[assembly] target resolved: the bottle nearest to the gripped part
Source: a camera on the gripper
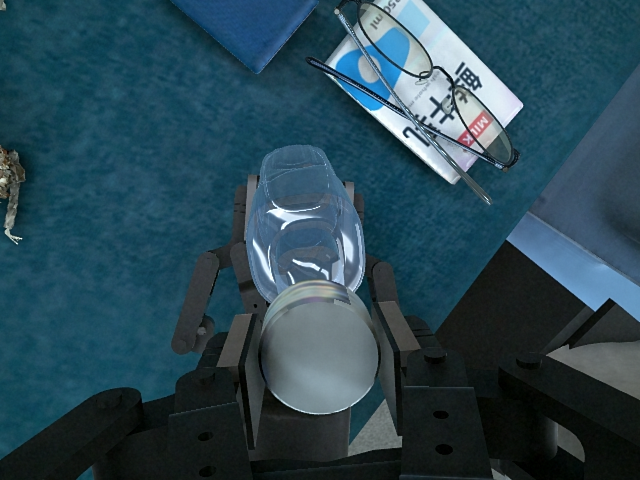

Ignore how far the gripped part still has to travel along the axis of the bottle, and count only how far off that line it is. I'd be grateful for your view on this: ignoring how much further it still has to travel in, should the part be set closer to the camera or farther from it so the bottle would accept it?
closer
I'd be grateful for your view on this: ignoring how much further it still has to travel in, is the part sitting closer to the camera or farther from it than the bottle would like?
farther
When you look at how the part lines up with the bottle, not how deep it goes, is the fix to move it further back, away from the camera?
No
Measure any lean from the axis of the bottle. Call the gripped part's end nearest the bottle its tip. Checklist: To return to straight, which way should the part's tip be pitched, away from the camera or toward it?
The tip should be pitched 7° toward the camera.
